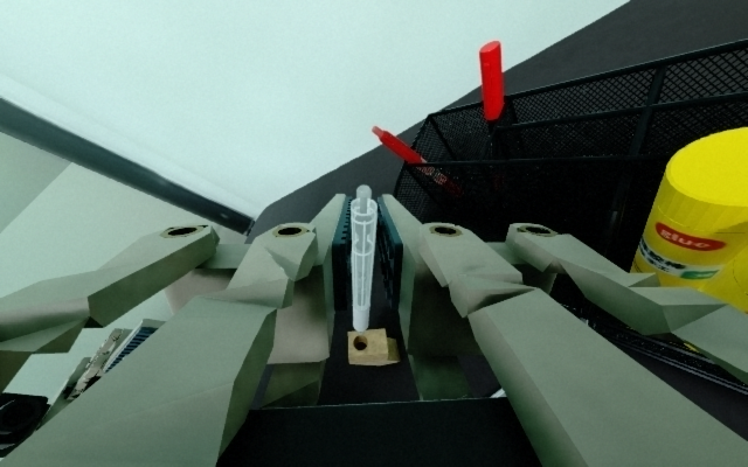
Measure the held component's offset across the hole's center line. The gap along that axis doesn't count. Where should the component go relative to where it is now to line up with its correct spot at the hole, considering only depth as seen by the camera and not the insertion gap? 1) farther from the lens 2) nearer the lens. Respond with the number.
1

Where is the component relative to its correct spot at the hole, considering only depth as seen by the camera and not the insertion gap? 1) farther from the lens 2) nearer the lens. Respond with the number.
2

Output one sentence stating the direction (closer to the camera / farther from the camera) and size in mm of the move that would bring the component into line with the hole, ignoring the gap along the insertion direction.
Move it 2.5 mm farther from the camera.

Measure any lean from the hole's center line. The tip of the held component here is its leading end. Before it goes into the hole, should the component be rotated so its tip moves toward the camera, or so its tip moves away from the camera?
It should be rotated so its tip moves toward the camera.
